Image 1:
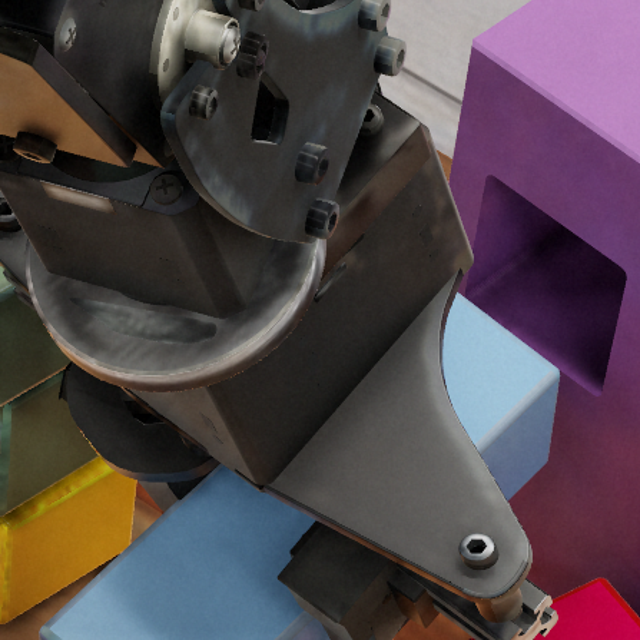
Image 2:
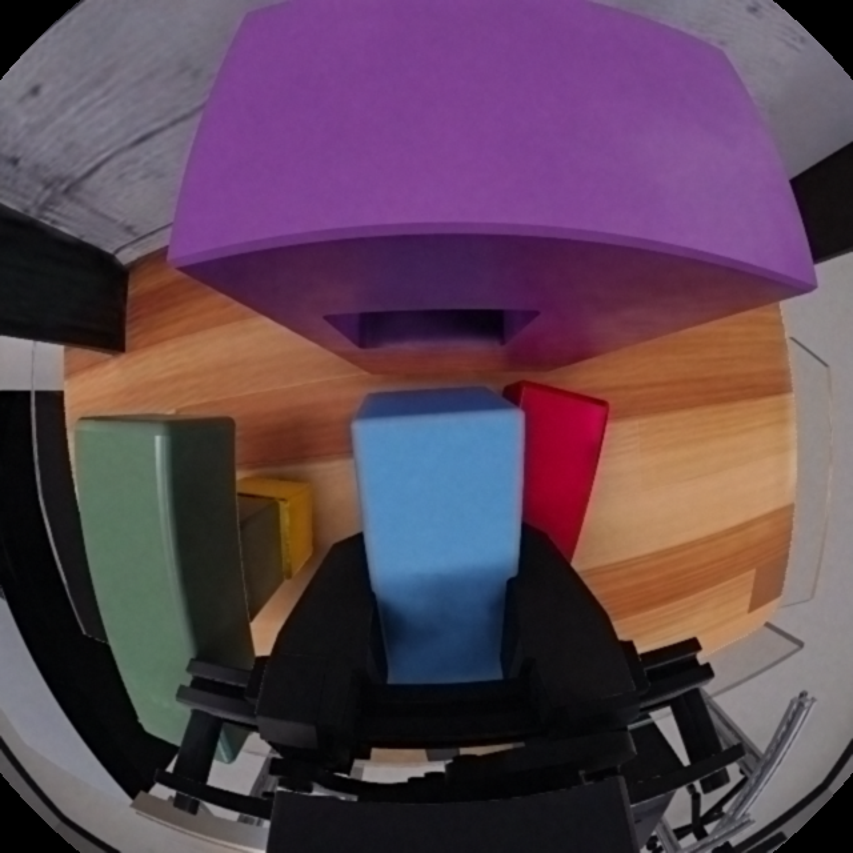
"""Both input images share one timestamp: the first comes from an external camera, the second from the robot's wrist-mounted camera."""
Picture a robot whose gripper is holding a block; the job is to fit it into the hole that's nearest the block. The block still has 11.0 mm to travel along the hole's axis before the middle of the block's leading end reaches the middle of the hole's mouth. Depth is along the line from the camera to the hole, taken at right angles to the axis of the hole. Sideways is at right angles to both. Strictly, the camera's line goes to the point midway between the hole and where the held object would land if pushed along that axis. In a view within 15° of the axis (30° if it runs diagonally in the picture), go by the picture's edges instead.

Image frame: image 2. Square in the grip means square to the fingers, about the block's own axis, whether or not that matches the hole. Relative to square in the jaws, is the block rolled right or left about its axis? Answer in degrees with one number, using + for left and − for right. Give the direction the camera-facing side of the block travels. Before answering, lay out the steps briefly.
Across its leading end, its midline runs from (357, 403) to (503, 394)
Square in the fingers, that would run from (358, 402) to (505, 395)
So it's rolled about 5° right
Answer: -5
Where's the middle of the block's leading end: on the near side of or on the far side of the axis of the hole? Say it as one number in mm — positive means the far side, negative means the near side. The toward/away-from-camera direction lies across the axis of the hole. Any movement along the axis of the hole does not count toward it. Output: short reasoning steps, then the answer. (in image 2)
Image 2: leading end at (431, 398), hole at (431, 332)
Image 1: leading end at (489, 363), hole at (543, 286)
Let g be the gap along the axis, d the offset away from image 2's camera, and s the offset to the right in image 2
s ≈ -0.2 mm
In image 2 it looks 12.9 mm out along the axis: 0.98 g + 0.2 d = 12.9
In image 1 it looks 5.0 mm across the axis (down is positive): 0.48 d + 0.88 s = 5.0
Solving: g = 11.0 mm, d = 10.8 mm
Answer: 10.8
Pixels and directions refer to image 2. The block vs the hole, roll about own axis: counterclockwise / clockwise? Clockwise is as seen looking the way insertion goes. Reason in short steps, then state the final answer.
Across its leading end, its midline runs from (357, 403) to (503, 394)
Matched to the hole, that would run from (358, 402) to (505, 395)
So it's rolled about 5° clockwise
Answer: clockwise
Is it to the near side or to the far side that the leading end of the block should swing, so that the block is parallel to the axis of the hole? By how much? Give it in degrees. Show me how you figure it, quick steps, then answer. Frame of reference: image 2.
If it were straight, the block would be seen about 88° from end-on
It's seen about 100° from end-on
Its rear end leans 100 - 88 = 12° to the far side, so its leading end points to the near side
Answer: far side, 12°
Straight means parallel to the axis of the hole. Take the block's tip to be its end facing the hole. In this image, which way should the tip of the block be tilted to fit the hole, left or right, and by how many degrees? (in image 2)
Right, 2 degrees
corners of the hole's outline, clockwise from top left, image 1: (486, 170), (628, 272), (600, 399), (463, 299)
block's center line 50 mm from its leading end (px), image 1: (281, 564)
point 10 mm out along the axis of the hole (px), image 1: (503, 315)
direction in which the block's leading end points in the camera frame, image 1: [0.64, -0.61, 0.46]
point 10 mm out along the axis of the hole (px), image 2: (432, 391)
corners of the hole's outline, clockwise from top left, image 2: (318, 315), (543, 310), (503, 346), (360, 349)
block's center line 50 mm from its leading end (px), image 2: (441, 601)
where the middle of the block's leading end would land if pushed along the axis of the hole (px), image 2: (430, 343)
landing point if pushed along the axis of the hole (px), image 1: (533, 331)
